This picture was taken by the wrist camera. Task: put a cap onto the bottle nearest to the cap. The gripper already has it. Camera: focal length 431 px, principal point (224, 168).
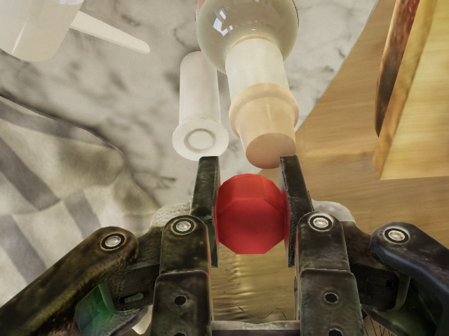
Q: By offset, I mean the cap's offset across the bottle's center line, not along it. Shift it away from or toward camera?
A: Toward

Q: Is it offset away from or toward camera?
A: Away

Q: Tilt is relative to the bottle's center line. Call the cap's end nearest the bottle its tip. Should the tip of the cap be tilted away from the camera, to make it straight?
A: No

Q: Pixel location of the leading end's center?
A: (248, 201)

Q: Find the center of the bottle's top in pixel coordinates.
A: (270, 151)

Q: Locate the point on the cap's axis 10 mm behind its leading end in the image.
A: (249, 219)

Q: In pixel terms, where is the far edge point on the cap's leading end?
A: (253, 228)

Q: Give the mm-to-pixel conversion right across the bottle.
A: 2.9

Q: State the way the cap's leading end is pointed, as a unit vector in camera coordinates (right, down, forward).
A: [0.01, -0.51, 0.86]

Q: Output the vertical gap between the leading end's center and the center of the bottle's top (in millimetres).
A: 9.8

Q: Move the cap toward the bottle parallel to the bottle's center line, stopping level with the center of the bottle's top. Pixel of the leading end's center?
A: (245, 181)

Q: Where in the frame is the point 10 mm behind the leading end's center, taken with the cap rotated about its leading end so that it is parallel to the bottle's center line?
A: (251, 224)

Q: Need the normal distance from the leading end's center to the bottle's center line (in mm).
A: 16.8
